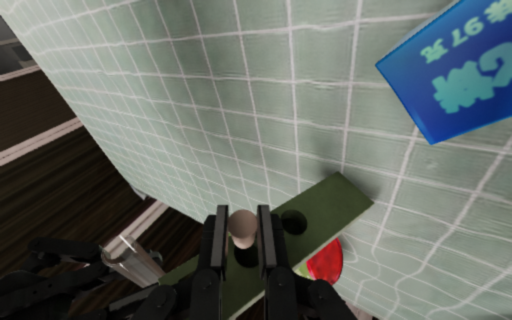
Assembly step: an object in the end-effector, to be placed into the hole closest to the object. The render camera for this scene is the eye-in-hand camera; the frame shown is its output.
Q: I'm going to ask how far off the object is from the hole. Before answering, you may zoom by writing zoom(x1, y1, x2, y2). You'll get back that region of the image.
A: zoom(200, 200, 300, 300)
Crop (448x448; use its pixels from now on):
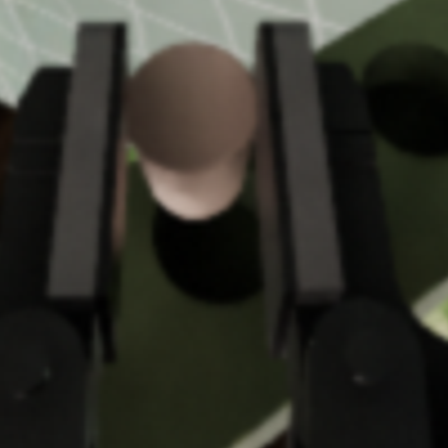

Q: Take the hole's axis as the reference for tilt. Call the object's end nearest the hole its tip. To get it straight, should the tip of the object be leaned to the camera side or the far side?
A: Lean it 3° to the camera side.

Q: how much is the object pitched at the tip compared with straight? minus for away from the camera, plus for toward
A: -3°

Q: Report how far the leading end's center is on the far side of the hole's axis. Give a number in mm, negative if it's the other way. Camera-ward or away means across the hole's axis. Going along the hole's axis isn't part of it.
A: 7.1

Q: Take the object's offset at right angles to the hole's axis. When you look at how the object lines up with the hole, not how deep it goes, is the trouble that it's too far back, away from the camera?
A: Yes

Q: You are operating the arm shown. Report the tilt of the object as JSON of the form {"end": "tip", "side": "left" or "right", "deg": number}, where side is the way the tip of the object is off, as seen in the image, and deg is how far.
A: {"end": "tip", "side": "right", "deg": 4}

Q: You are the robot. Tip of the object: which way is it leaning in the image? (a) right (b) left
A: a

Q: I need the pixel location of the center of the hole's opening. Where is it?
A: [220, 230]

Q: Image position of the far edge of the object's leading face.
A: [203, 122]

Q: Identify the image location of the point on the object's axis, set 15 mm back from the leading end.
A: [193, 134]

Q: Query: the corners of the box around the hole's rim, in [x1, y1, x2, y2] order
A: [152, 162, 289, 304]

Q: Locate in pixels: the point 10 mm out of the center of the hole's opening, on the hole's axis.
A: [224, 207]

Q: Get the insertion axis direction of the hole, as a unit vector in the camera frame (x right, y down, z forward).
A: [-0.08, 0.67, 0.74]

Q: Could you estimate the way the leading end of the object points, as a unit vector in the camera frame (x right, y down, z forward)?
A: [-0.01, 0.63, 0.77]

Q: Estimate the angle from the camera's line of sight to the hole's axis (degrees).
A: 19

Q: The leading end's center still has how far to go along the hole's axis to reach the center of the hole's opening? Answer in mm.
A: 5.7 mm

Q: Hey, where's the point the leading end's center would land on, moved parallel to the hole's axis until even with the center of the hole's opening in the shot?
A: [195, 182]

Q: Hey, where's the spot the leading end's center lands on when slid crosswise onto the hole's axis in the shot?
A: [223, 217]

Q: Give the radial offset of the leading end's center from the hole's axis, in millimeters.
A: 8.7
